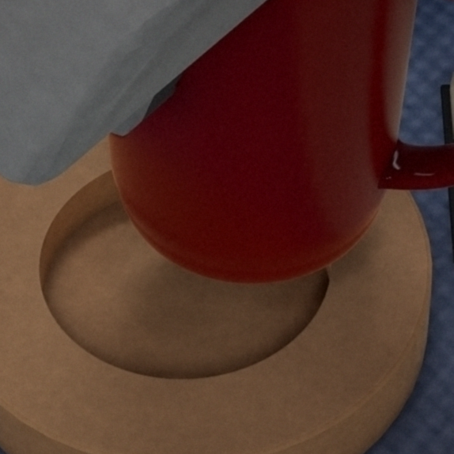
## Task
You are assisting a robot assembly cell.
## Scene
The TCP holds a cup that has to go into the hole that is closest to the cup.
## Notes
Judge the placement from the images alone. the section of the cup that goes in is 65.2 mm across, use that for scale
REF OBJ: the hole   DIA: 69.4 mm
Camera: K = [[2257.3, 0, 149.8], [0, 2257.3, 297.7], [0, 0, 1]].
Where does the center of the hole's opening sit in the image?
x=184, y=261
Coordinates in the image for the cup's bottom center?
x=251, y=183
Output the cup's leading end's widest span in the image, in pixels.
261 px
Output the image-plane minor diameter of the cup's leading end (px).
198 px
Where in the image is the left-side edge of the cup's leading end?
x=120, y=185
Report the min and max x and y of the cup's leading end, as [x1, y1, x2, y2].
[120, 87, 382, 286]
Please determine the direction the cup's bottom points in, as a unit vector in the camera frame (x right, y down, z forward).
[0.02, 0.61, 0.79]
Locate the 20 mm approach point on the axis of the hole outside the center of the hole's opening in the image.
x=182, y=206
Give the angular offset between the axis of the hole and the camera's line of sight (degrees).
39°
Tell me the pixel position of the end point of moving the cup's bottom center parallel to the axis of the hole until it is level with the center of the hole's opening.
x=251, y=231
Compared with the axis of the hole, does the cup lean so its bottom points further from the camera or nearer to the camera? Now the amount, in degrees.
Further, 1°
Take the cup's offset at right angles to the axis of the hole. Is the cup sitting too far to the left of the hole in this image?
No
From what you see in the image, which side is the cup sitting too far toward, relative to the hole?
The right
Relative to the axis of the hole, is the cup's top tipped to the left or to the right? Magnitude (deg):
Right, 1°
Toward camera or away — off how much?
8.8 mm away from the camera.
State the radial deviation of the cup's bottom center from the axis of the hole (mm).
18.4 mm
